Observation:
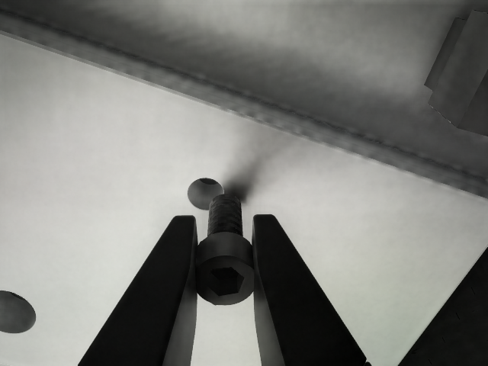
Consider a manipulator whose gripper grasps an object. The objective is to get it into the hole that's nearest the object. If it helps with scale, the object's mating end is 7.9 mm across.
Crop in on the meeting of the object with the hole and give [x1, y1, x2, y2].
[150, 140, 300, 290]
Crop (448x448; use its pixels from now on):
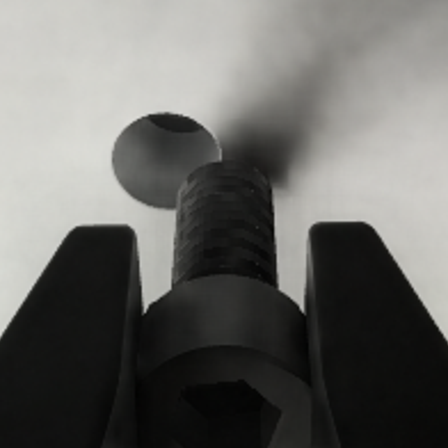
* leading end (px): [225, 198]
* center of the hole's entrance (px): [167, 162]
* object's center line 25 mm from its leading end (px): [224, 391]
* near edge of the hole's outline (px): [173, 114]
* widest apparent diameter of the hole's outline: 108 px
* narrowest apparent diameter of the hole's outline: 93 px
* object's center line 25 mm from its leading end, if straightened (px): [204, 393]
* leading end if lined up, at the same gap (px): [164, 176]
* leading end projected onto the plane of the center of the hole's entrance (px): [226, 184]
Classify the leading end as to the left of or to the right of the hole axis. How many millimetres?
right, 5 mm
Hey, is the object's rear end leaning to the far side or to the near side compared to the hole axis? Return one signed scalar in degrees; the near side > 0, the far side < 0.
1
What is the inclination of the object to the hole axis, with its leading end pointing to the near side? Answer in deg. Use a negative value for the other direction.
-1
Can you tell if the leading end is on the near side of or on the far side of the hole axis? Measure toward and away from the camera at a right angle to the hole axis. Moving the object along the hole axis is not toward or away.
far side
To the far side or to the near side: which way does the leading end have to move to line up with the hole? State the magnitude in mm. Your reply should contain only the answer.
near side, 1 mm
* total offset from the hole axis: 5 mm
